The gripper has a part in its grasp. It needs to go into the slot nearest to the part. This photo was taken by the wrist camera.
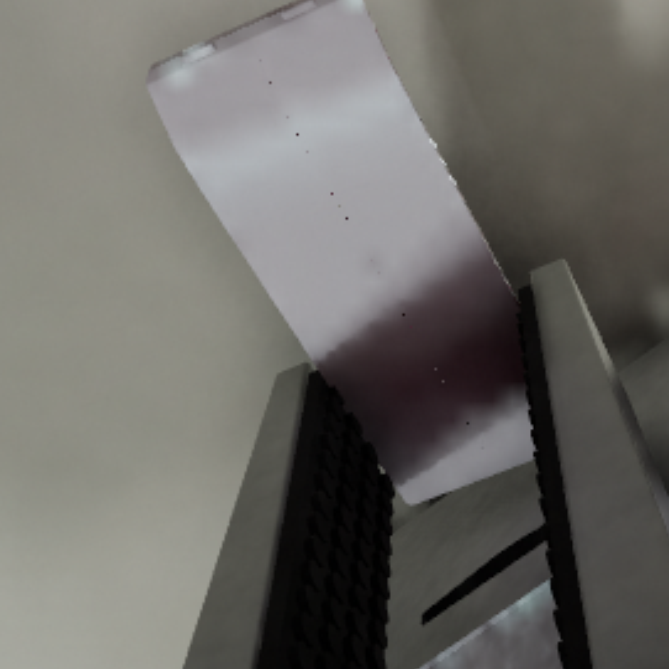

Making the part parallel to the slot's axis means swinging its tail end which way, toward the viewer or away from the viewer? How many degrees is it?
21° away

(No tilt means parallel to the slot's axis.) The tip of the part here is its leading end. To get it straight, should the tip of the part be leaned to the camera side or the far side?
Lean it 21° to the camera side.

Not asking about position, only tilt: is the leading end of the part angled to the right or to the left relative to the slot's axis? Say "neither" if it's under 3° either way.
Left

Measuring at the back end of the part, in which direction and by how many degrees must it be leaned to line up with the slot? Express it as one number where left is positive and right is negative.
+8°

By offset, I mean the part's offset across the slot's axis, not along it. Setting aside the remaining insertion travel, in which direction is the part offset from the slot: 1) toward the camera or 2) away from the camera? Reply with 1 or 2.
2

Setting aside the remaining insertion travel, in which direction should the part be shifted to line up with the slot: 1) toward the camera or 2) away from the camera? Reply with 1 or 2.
1
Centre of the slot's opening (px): (505, 558)
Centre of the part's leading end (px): (497, 467)
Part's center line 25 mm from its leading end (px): (418, 331)
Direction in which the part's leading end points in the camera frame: [0.41, 0.79, 0.46]
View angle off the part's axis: 48°
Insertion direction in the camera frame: [0.64, 0.76, 0.15]
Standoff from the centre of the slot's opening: 4.1 mm
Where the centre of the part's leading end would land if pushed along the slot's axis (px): (517, 490)
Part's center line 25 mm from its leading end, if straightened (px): (373, 326)
